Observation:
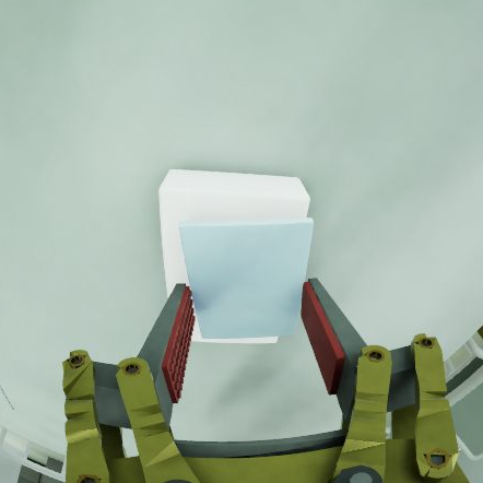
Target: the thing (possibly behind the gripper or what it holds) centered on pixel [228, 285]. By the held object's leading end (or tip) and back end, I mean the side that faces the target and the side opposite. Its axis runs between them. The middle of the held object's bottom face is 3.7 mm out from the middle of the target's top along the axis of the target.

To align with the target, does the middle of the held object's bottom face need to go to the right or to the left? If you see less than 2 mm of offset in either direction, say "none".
left

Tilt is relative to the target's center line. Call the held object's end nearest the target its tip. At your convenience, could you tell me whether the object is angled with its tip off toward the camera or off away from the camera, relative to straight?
Toward

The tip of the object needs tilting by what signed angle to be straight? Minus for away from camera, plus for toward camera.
-4°

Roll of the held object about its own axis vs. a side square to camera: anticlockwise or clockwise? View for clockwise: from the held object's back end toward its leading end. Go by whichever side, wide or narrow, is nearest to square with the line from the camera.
clockwise

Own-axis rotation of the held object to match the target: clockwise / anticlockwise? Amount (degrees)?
clockwise, 6 degrees

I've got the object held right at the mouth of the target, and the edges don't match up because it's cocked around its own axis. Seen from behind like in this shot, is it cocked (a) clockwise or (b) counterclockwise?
b

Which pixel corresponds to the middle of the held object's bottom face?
[247, 288]

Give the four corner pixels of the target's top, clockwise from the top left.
[157, 187], [311, 197], [277, 344], [173, 340]

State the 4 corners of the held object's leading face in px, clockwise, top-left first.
[179, 220], [312, 216], [293, 330], [202, 334]

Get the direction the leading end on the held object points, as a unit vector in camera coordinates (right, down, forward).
[-0.07, -0.49, 0.87]

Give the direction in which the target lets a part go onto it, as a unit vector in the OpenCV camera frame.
[-0.07, -0.42, 0.90]

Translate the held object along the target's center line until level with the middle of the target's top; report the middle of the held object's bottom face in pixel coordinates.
[246, 283]
